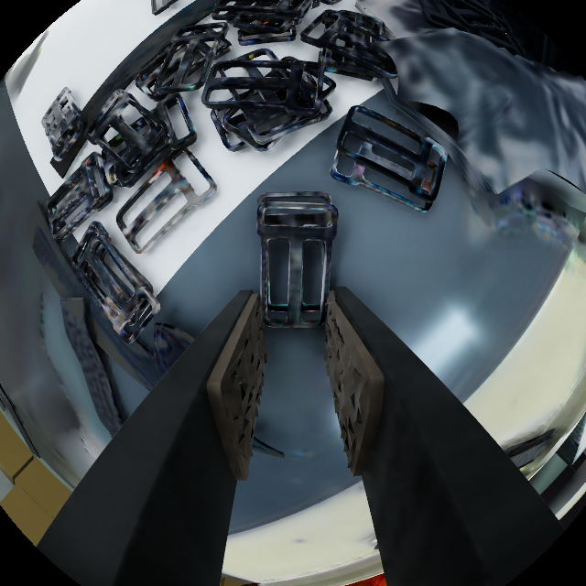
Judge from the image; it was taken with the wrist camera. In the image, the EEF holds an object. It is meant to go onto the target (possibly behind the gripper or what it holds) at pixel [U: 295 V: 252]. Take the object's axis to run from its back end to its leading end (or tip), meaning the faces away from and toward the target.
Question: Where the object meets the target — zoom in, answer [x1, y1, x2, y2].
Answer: [170, 180, 420, 430]
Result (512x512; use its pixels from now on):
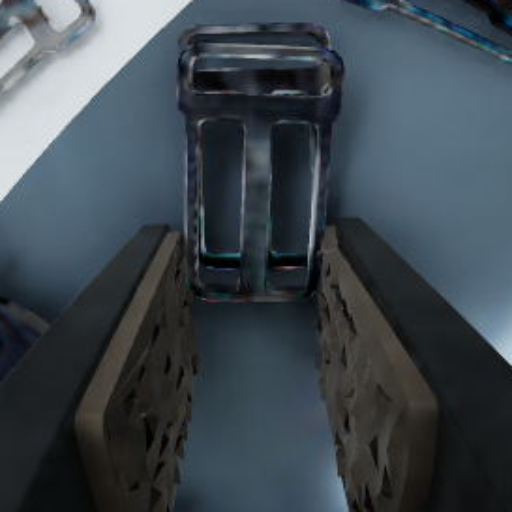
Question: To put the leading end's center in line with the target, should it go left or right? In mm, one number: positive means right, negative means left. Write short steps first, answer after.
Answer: Leading end at (257, 176), target at (256, 147)
Gap along the axis ≈ 2.0 mm
Pushed straight on, it lands at (256, 175)
Its miss has a component of 0.1 px right
Scale that way ≈ 7.08 px/mm
Offset = 0.1 / 7.08 = 0.0 mm
Final answer: 0.0
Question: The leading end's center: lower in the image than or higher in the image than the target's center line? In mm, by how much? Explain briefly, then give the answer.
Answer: Leading end at (257, 176), target at (256, 147)
Gap along the axis ≈ 2.0 mm
Pushed straight on, it lands at (256, 175)
Its miss has a component of 28.3 px down in the image
Scale that way ≈ 7.05 px/mm
Offset = 28.3 / 7.05 = 4.0 mm
Final answer: Lower, 4.0 mm
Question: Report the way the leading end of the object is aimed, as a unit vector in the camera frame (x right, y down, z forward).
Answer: [-0.01, -0.28, 0.96]
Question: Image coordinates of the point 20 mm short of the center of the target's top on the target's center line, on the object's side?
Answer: (262, 153)
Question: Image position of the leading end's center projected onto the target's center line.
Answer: (256, 147)
